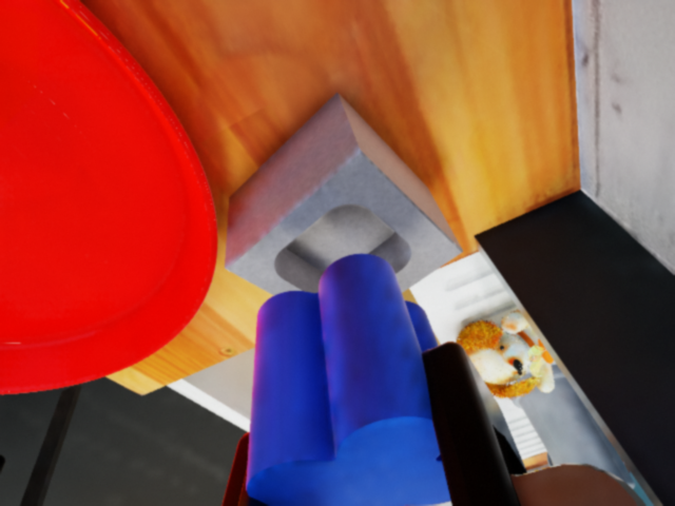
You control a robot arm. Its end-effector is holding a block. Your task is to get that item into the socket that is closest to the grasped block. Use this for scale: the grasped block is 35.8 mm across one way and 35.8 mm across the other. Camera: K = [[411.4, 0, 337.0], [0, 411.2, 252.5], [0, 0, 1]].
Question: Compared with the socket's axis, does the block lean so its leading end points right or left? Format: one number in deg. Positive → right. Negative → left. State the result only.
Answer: 1.8

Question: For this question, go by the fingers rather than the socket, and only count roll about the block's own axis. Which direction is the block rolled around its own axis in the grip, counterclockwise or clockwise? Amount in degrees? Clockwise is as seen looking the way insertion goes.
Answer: 0.3° clockwise

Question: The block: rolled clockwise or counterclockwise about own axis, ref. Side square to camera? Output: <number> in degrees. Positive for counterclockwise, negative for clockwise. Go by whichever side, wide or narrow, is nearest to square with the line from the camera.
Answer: 25.2

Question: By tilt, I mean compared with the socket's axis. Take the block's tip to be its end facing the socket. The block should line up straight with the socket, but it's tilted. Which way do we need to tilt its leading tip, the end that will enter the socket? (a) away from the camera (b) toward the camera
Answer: b

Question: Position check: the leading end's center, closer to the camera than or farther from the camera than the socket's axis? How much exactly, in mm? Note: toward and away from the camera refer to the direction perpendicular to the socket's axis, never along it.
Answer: 8.9 mm closer

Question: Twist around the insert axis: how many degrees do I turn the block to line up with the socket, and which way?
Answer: 10.5°, counterclockwise

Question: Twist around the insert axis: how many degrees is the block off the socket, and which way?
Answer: 10.5°, clockwise

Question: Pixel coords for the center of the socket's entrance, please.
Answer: (344, 260)

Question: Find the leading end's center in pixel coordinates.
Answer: (345, 321)

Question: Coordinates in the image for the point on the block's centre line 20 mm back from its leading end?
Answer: (356, 391)

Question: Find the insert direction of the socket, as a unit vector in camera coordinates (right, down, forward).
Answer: [-0.15, -0.67, 0.72]

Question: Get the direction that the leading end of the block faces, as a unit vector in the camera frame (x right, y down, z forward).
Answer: [-0.11, -0.61, 0.79]

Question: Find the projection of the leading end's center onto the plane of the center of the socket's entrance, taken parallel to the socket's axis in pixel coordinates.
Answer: (328, 242)

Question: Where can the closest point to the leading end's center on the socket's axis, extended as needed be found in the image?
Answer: (362, 338)
